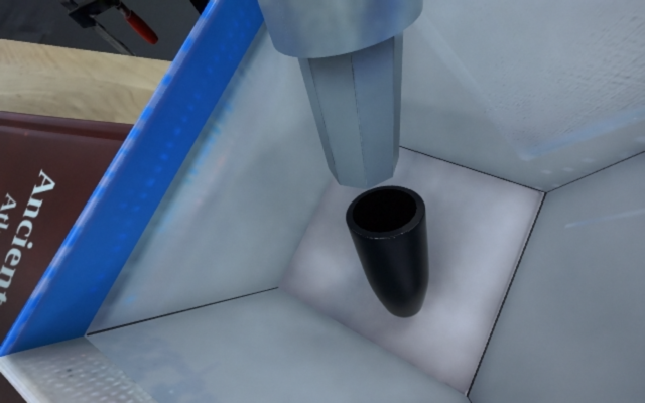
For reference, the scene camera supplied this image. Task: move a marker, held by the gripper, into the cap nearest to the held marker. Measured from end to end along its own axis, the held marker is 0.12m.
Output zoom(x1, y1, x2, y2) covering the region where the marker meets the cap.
zoom(190, 0, 520, 330)
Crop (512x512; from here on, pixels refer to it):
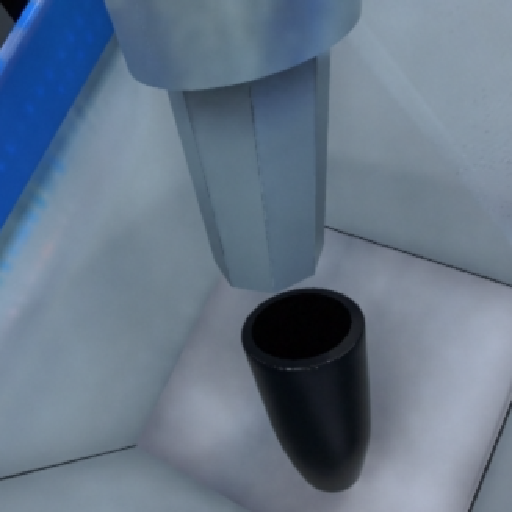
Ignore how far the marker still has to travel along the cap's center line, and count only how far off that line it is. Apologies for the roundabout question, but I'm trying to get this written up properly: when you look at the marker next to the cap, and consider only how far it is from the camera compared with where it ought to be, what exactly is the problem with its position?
It's too close to the camera
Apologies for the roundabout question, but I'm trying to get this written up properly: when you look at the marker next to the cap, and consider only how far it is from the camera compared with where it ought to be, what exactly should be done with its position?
Move it farther from the camera
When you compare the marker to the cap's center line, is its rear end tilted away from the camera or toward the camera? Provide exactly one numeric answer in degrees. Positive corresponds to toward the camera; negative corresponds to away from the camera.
+15
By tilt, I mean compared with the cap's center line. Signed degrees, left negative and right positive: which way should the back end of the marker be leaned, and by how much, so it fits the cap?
-5°
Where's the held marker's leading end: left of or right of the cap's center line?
left
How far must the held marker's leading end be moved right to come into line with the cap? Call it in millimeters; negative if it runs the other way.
+2
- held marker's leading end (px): [267, 252]
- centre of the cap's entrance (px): [299, 323]
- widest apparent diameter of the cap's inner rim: 101 px
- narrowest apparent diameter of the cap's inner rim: 65 px
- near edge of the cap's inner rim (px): [308, 358]
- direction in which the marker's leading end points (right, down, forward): [0.22, 0.59, 0.78]
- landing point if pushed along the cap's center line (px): [288, 336]
